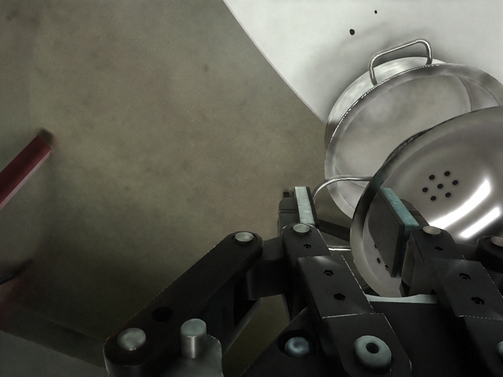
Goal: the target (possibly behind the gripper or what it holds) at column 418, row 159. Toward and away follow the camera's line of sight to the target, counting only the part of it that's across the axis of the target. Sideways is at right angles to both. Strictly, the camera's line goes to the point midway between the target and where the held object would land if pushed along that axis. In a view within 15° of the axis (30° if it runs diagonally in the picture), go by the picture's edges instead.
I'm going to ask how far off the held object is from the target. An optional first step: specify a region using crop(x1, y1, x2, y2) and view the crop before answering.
crop(193, 20, 503, 330)
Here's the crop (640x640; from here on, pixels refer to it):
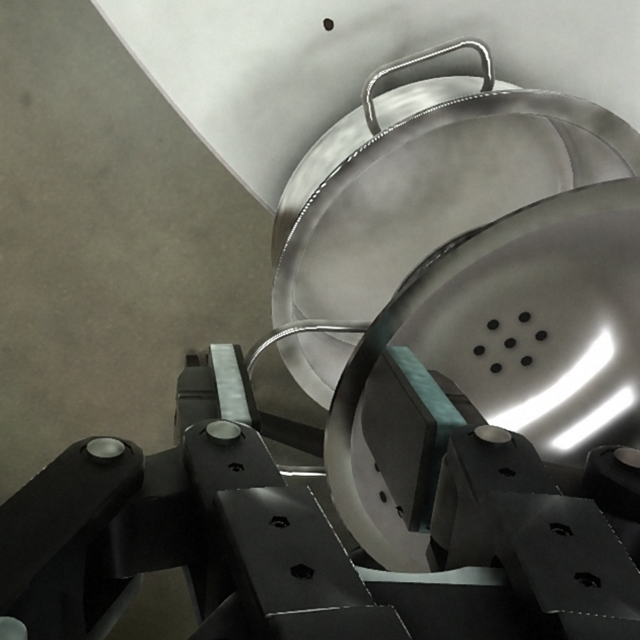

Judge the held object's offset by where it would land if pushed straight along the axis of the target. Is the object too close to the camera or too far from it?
Too far

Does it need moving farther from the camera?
No.

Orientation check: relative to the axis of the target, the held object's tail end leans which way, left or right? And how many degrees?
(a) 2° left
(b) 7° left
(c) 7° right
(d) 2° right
d

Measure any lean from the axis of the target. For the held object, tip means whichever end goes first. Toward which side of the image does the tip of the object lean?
Left

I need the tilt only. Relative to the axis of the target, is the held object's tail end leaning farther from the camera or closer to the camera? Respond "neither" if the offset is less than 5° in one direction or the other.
neither

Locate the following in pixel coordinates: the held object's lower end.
[497, 328]

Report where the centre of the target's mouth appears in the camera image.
[466, 287]

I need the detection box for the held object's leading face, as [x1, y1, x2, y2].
[379, 217, 620, 425]

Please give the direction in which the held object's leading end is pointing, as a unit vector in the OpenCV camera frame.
[0.00, -0.49, 0.87]

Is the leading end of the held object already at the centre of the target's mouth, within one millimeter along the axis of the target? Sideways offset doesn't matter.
No

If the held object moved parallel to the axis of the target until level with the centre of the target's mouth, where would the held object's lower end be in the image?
[468, 291]

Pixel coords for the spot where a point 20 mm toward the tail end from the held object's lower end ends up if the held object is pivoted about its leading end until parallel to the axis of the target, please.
[535, 377]
